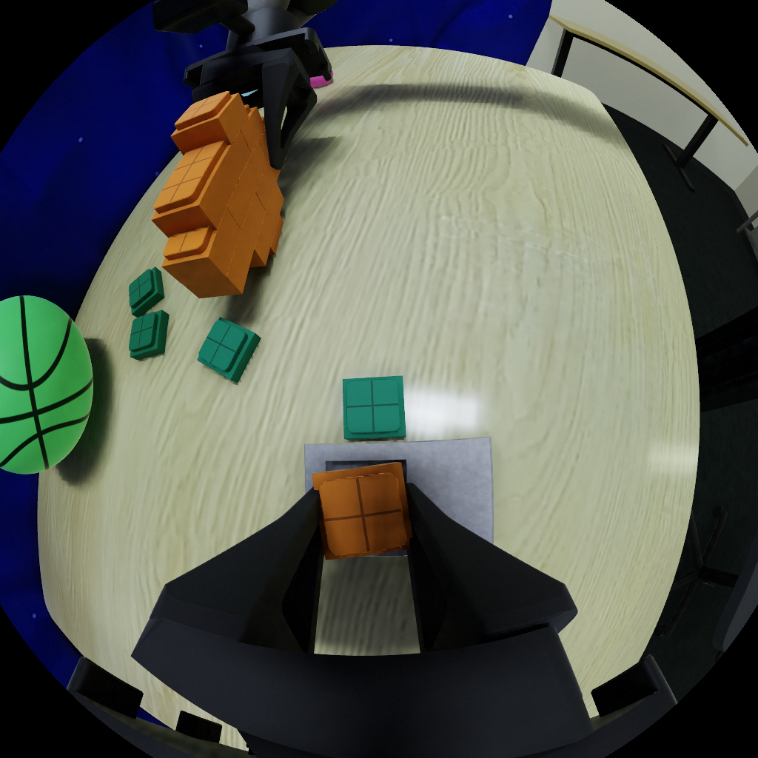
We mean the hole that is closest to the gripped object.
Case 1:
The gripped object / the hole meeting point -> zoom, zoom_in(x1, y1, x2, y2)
zoom_in(290, 450, 450, 610)
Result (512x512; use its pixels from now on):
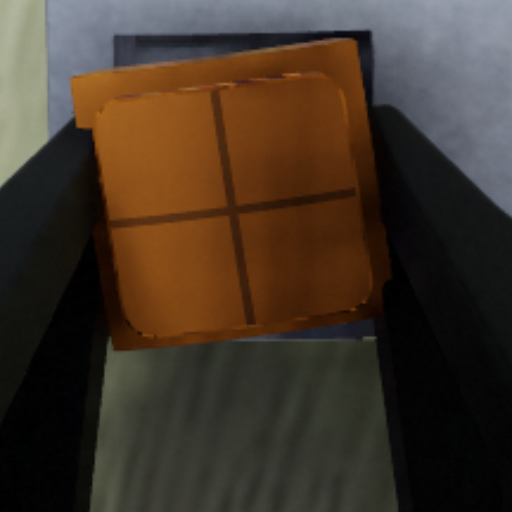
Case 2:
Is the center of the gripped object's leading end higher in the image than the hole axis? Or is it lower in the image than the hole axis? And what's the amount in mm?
lower, 0.5 mm
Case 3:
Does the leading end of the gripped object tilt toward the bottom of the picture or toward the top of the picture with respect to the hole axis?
down
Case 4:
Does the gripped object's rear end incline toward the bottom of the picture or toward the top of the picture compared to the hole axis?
up
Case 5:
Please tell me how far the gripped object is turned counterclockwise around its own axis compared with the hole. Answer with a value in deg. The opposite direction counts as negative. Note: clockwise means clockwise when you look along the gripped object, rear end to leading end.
7
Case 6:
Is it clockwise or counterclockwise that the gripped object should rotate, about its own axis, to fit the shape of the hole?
clockwise
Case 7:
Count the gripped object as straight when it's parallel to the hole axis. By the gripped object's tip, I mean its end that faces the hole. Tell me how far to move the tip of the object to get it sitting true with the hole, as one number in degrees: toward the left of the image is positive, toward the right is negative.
-6°
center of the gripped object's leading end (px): (235, 176)
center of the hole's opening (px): (244, 163)
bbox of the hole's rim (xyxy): [112, 29, 379, 284]
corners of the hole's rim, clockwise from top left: (112, 34), (372, 29), (379, 284), (121, 284)
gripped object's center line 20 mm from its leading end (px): (233, 203)
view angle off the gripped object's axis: 9 deg
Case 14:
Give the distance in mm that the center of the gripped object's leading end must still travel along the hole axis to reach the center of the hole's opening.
Can't tell exactly when looking along the axis: about 0 to 13 mm. A side view would help.
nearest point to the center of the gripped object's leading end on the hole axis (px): (238, 172)
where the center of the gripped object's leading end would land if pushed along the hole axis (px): (241, 166)
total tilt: 6 deg
